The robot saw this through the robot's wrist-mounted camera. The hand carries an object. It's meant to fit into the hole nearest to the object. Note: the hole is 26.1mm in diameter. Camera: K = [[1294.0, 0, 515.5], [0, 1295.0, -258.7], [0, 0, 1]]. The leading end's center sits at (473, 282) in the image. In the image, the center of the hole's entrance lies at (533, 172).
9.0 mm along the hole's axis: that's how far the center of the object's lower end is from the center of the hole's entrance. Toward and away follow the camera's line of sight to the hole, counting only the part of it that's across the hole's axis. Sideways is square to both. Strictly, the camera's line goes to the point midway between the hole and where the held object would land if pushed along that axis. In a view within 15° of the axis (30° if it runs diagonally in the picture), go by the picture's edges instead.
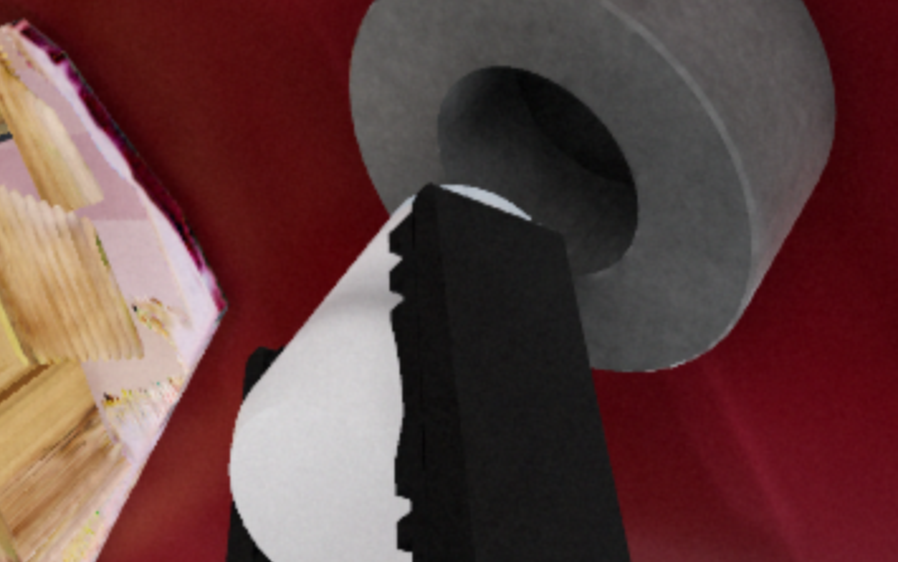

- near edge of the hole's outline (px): (588, 106)
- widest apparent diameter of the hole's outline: 241 px
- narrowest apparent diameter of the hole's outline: 160 px
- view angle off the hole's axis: 49 degrees
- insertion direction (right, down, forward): [0.52, -0.32, 0.79]
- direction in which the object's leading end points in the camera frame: [0.37, -0.21, 0.91]
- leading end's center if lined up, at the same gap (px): (489, 222)
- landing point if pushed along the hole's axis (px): (516, 230)
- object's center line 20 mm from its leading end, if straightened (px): (358, 419)

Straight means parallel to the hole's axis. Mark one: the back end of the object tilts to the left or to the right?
right

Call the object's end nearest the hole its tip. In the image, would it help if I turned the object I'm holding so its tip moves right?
Yes

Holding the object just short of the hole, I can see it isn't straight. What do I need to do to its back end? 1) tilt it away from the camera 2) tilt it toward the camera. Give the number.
1

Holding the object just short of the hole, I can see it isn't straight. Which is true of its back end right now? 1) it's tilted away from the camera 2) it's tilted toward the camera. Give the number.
2

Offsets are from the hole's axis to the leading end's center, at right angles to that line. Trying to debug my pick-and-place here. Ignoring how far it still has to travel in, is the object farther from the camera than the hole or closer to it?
Farther
